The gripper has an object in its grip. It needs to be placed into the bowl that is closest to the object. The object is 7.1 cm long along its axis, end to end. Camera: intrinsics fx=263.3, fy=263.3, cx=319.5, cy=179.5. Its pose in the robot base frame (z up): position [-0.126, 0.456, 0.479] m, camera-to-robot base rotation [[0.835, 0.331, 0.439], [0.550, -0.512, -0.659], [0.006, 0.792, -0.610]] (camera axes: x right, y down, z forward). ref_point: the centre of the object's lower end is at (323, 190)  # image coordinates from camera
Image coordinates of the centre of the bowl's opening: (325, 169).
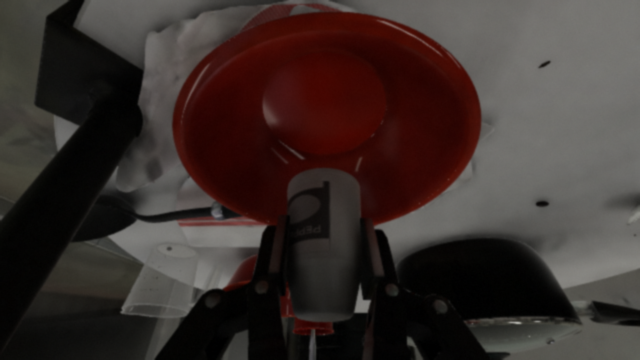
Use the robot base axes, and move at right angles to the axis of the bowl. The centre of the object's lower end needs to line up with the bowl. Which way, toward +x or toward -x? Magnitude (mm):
-x, 7 mm
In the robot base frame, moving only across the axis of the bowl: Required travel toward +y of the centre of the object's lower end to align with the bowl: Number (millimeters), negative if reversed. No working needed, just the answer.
13
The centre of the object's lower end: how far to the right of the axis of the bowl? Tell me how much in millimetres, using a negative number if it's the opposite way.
-2
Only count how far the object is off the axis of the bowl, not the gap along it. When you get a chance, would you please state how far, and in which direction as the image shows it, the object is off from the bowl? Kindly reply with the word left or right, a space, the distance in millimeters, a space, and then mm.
left 2 mm
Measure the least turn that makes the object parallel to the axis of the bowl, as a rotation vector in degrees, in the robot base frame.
[-1, 0, 0]
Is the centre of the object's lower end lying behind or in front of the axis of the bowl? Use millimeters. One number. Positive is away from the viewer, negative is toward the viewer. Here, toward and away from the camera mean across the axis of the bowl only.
15
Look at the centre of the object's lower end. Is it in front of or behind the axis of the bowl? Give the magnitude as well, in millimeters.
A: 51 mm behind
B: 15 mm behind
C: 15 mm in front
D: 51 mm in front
B
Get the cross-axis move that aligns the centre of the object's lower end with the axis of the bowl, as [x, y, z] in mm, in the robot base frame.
[-7.5, 13.5, 0.0]
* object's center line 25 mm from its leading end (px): (323, 226)
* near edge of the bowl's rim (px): (323, 30)
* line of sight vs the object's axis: 55 degrees
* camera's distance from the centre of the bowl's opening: 15.3 cm
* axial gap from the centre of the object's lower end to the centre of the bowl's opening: 4 mm
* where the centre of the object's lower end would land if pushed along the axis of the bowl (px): (323, 185)
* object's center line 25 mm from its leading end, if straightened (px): (324, 226)
